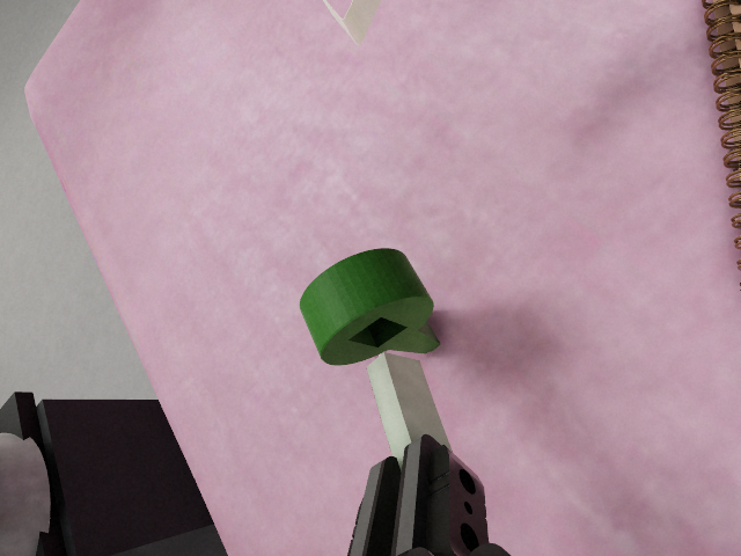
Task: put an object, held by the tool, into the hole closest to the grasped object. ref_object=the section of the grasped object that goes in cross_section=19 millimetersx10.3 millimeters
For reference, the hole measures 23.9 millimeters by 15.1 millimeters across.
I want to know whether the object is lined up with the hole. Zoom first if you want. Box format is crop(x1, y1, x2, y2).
crop(320, 290, 480, 450)
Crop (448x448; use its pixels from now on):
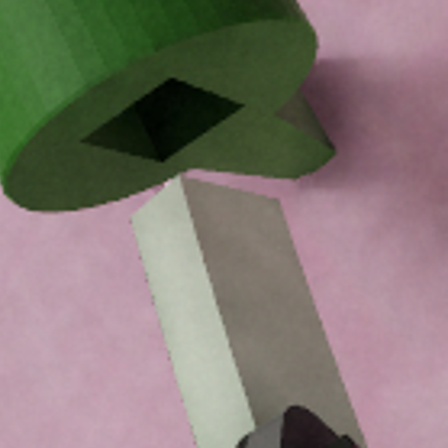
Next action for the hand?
Tilt the object's back end 6° right and 12° to the far side, pivoting on its leading end. Turn it 14° clockwise, as seen from its back end. Then guide it straight in.
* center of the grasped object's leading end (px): [205, 208]
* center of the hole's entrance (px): [166, 122]
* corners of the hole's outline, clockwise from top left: [78, 141], [170, 77], [245, 105], [162, 162]
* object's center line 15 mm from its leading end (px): [243, 311]
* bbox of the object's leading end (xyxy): [129, 174, 279, 238]
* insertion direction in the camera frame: [-0.42, -0.78, 0.45]
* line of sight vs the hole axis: 70°
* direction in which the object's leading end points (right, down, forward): [-0.28, -0.72, 0.63]
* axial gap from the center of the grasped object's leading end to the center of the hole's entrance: 12.7 mm
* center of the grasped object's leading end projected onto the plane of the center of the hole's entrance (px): [164, 125]
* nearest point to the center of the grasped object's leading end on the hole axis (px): [208, 205]
